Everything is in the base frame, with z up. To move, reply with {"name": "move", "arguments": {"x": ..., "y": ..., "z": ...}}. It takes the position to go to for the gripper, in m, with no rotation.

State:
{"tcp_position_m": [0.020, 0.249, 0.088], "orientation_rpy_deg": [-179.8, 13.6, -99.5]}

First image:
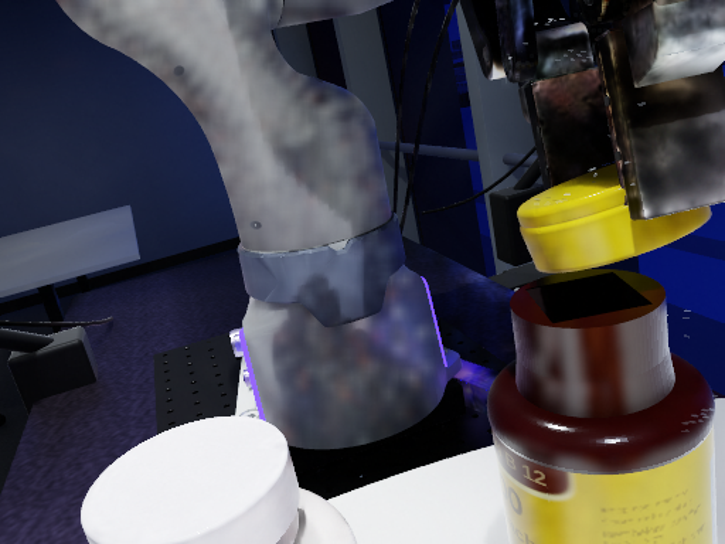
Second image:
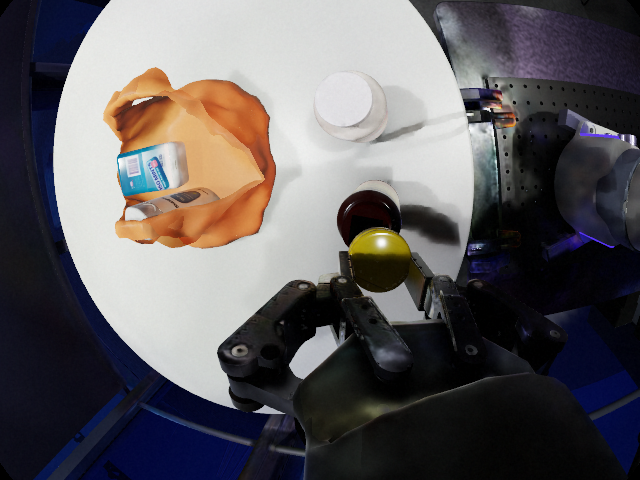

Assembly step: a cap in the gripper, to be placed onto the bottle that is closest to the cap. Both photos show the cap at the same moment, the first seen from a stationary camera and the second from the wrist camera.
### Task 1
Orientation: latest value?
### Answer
[-179.8, 13.6, -99.5]
